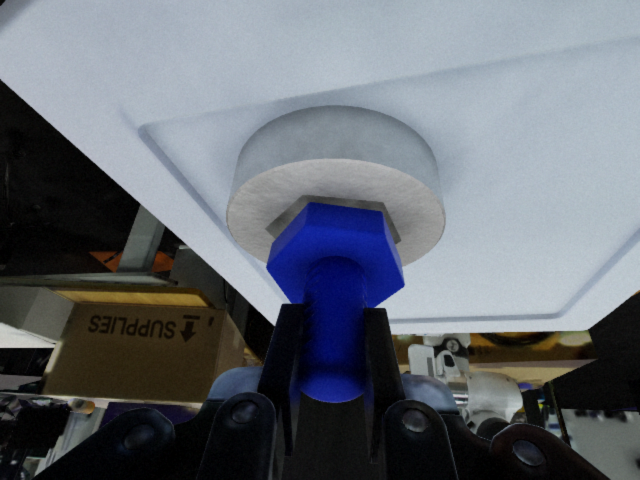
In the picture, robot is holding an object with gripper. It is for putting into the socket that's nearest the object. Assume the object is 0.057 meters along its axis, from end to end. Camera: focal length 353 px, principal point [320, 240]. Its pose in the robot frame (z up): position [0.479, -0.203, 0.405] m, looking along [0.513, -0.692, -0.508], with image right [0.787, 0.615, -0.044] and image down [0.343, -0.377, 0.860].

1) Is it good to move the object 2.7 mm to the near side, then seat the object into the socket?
Not yet. That move goes the wrong way. Swing the object's rear end 19° to the far side, pivoting on its leading end. Shift the object 2.7 mm to the far side. Then slide it straight in.
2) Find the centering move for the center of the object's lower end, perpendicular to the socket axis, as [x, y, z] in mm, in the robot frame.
[0.7, -2.9, 0.0]
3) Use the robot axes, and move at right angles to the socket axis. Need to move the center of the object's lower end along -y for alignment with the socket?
yes
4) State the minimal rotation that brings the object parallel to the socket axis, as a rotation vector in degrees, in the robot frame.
[14, 13, 0]
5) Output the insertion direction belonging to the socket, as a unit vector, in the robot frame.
[0.00, 0.00, -1.00]
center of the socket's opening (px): [334, 235]
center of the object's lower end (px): [336, 251]
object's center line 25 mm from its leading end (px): [334, 300]
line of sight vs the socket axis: 59°
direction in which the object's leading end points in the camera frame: [0.07, -0.65, 0.76]
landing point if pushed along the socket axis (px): [337, 231]
